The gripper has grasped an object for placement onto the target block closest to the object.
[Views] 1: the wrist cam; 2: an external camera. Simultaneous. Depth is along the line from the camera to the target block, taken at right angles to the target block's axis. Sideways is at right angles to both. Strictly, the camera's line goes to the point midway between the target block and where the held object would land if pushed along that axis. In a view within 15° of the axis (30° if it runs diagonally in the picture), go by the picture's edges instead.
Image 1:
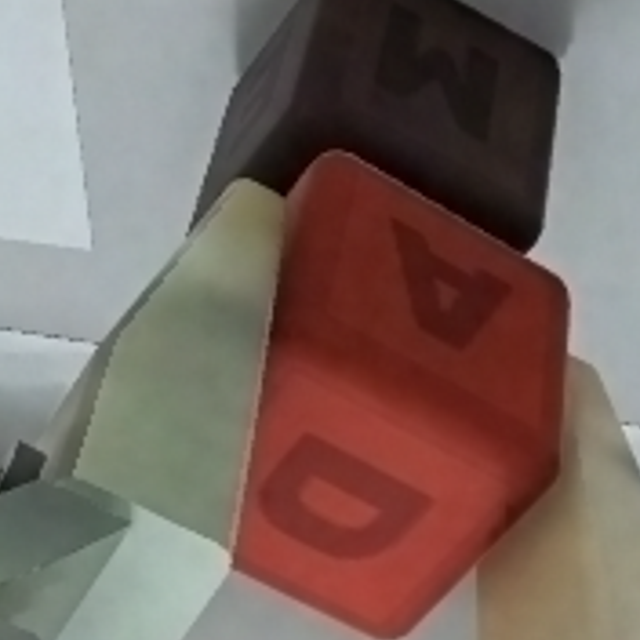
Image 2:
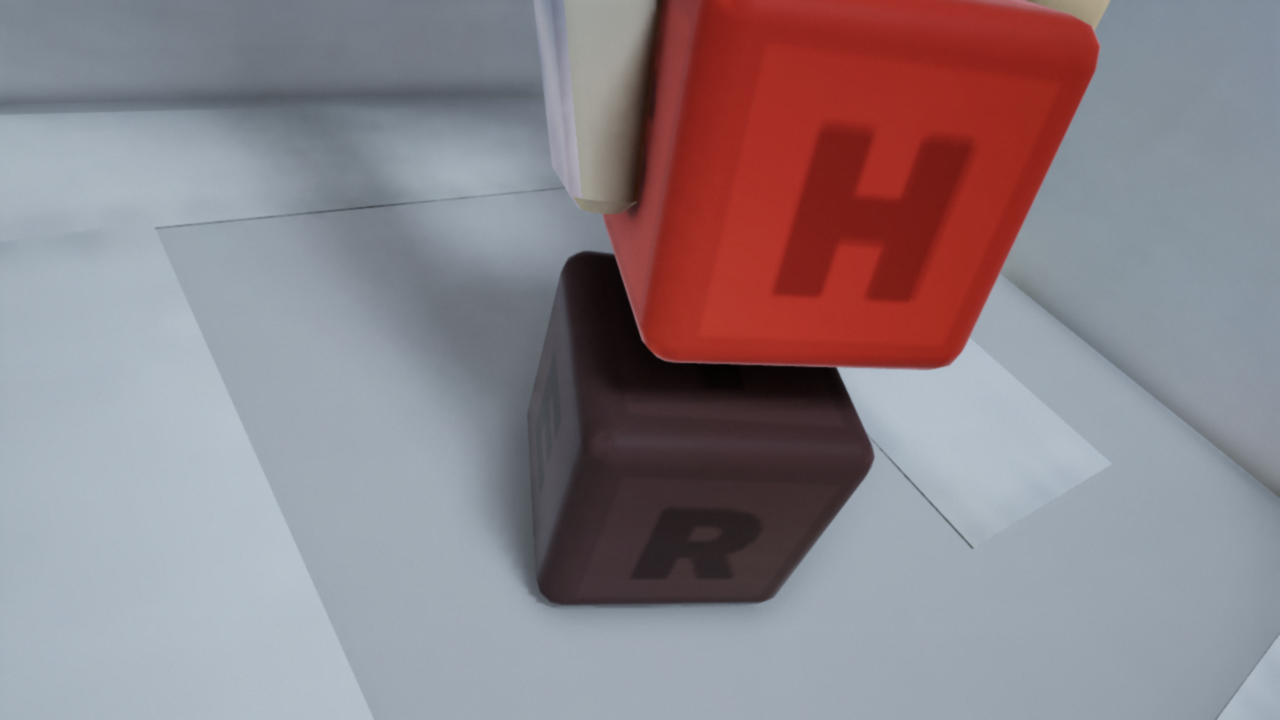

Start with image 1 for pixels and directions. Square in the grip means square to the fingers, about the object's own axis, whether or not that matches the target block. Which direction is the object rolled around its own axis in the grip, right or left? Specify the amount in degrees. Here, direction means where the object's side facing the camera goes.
Right, 1°
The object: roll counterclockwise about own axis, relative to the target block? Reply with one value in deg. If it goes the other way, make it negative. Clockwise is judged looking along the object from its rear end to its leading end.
-1
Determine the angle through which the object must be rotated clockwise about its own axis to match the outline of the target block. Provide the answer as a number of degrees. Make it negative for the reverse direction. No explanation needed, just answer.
-1
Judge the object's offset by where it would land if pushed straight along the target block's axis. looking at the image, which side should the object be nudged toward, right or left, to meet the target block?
left
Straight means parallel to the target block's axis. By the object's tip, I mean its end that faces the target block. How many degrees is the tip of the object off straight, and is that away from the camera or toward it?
11°, away from the camera
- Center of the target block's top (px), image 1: (355, 257)
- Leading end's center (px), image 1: (380, 301)
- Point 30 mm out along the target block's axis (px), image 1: (312, 458)
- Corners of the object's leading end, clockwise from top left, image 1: (332, 135), (575, 278), (422, 447), (192, 323)
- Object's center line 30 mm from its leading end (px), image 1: (345, 476)
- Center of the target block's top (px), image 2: (716, 340)
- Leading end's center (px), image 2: (758, 293)
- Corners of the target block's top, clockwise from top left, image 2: (571, 242), (798, 271), (883, 454), (598, 438)
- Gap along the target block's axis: 6.3 mm
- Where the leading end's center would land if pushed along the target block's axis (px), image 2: (739, 332)
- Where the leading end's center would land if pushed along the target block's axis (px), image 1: (388, 261)
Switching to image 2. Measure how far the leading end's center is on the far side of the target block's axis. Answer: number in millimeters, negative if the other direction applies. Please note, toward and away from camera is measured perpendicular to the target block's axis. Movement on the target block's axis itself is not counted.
3.2
